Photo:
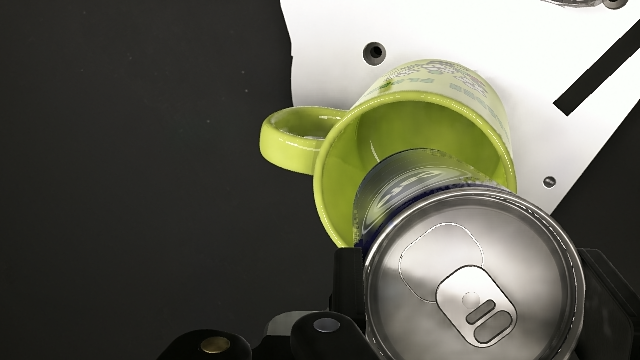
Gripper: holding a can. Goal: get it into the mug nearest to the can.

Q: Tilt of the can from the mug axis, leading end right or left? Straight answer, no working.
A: Left
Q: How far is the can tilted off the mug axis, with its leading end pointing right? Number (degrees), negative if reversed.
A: -8
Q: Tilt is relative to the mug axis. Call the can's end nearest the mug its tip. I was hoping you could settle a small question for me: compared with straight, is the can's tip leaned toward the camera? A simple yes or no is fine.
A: No
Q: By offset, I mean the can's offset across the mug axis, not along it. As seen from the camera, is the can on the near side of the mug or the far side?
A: near
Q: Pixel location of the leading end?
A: (419, 214)
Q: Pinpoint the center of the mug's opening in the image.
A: (411, 192)
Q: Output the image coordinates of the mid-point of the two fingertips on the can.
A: (460, 279)
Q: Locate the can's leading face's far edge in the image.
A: (402, 278)
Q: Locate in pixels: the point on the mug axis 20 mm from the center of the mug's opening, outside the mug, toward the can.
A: (405, 208)
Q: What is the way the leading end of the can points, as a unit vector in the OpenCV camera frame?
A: [0.03, -0.13, 0.99]
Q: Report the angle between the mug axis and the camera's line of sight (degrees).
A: 20
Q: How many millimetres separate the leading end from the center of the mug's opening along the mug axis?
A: 34.9 mm
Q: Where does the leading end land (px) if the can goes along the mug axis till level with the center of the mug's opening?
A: (428, 184)
